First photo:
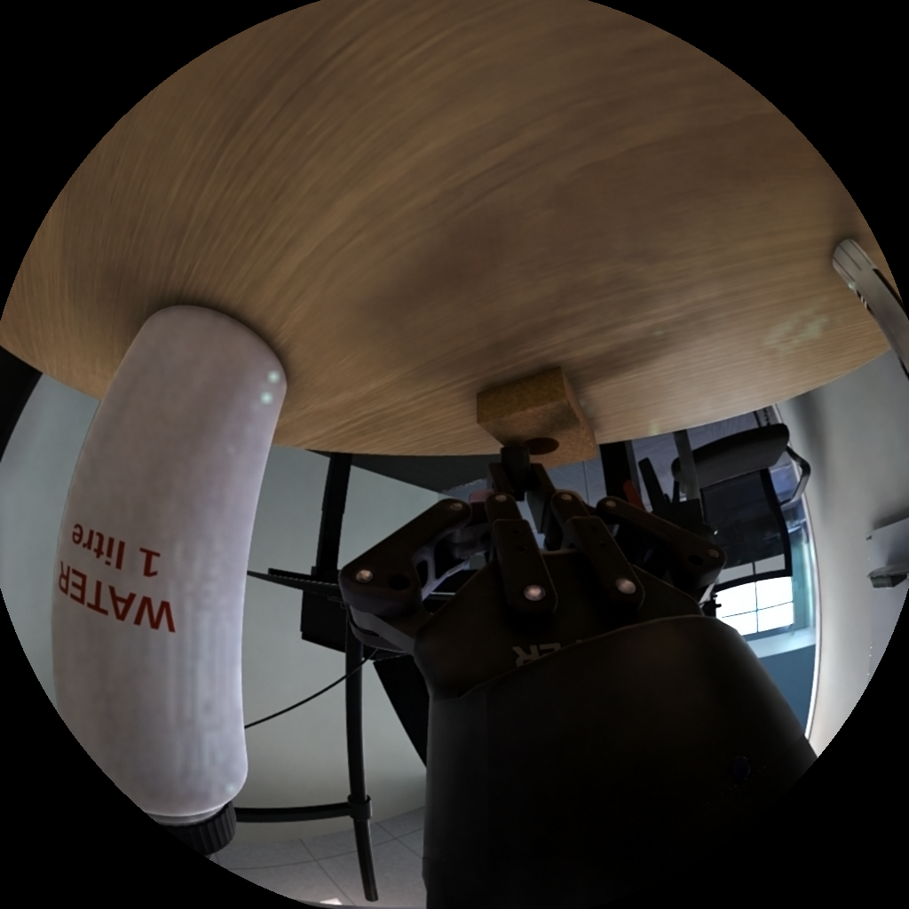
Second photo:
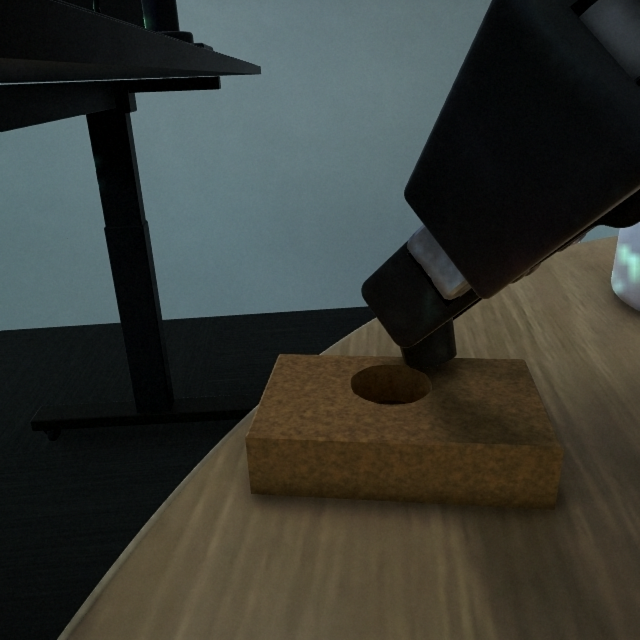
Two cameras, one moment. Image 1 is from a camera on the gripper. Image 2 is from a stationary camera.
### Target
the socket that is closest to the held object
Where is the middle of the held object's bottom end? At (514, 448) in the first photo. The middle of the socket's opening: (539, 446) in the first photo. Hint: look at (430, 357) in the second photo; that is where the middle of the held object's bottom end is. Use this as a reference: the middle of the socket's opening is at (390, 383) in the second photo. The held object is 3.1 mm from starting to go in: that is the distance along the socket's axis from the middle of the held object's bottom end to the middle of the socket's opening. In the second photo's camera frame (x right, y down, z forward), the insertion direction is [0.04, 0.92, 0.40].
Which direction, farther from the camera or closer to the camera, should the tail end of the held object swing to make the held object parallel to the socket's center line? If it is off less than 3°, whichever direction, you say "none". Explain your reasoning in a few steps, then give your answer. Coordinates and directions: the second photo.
Leading end at (430, 357)
10 mm back along its center line: (423, 325)
If it were straight, that would be at (431, 326)
The difference has a component of 1.7 px farther from the camera
At about 1.41 px/mm, that's 1.7 / 1.41 = 1.2 mm
Its tail end leans asin(1.2 / 10) = 7° that way, so its leading end points closer to the camera
So: Closer
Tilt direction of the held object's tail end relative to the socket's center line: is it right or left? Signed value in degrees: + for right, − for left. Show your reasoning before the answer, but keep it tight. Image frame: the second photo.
Leading end at (430, 357)
10 mm back along its center line: (423, 325)
If it were straight, that would be at (431, 326)
The difference has a component of 7.7 px left
At about 3.53 px/mm, that's 7.7 / 3.53 = 2.2 mm
Its tail end leans asin(2.2 / 10) = 13° that way, so its leading end points right
So: -13
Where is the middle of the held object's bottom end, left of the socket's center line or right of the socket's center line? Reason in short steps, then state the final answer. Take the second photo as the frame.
Leading end at (430, 357), socket at (390, 383)
Gap along the axis ≈ 3.1 mm
Pushed straight in, it lands at (430, 367)
Its miss has a component of 38.8 px right
Scale that way ≈ 3.51 px/mm
Offset = 38.8 / 3.51 = 11.1 mm
So: Right
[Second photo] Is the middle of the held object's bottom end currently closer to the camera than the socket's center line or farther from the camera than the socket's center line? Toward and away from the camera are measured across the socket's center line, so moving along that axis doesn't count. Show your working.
The second photo: leading end at (430, 357), socket at (390, 383)
The first photo: leading end at (514, 448), socket at (539, 446)
Let g be the gap along the axis, d the offset away from the second photo's camera, and s the offset to the right in the second photo
s ≈ 11.0 mm
In the second photo it looks 7.8 mm out along the axis: 0.87 g + 0.49 d - 0.02 s = 7.8
In the first photo it looks -13.3 mm across the axis (right is positive): -0.96 d - 0.27 s = -13.3
Solving: g = 3.2 mm, d = 10.8 mm
So: Farther
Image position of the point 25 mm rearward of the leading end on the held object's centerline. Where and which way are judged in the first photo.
(515, 495)
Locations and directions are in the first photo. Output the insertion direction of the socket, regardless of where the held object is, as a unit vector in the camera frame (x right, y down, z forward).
[0.02, -0.91, 0.41]
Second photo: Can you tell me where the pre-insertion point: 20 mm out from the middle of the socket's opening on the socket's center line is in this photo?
(391, 318)
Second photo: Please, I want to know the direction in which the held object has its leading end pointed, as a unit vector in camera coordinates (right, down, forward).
[0.23, 0.94, 0.24]
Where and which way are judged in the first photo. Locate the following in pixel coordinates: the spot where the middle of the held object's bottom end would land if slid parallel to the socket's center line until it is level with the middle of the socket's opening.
(514, 443)
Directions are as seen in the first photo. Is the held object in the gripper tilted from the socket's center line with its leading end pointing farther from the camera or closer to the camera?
Closer
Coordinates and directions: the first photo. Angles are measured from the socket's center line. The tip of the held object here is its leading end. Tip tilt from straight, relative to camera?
14° toward the camera.
